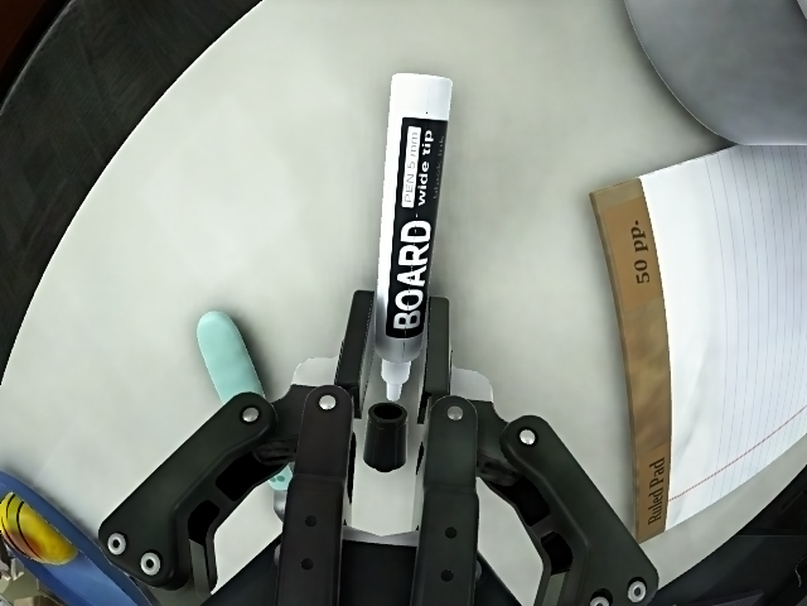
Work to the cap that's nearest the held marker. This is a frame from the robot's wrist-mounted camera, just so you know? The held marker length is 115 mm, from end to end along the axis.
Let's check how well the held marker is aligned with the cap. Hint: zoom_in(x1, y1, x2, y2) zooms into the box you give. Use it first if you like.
zoom_in(310, 310, 440, 440)
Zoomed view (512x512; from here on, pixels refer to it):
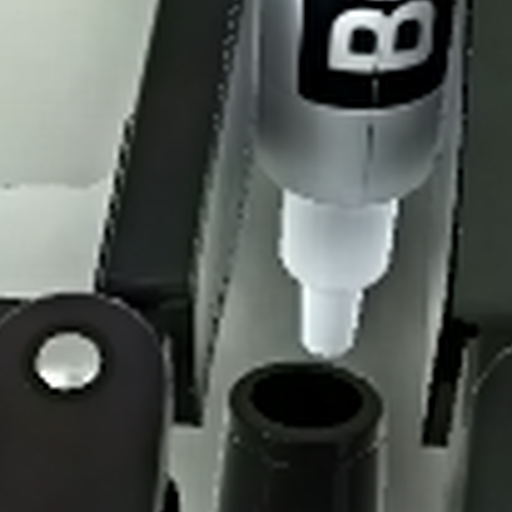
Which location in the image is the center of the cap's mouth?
[306, 398]
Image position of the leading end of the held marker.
[326, 345]
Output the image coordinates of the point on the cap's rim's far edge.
[308, 370]
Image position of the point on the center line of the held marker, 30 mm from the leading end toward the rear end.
[349, 100]
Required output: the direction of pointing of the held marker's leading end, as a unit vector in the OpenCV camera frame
[-0.08, 0.87, 0.48]
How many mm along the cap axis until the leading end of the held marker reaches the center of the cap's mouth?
2.9 mm
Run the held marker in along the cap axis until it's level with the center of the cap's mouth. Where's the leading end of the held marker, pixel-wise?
[324, 369]
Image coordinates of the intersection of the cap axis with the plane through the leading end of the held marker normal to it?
[308, 374]
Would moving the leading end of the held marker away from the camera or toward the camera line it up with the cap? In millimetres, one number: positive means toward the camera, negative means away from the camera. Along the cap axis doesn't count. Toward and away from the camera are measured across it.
5.9
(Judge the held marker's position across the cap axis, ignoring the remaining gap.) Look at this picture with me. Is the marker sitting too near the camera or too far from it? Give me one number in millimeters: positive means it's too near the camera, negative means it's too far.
-5.9 mm
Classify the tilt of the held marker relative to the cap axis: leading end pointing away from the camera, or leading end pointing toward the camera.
away
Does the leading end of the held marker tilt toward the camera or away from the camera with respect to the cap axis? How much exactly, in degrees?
away, 13 degrees
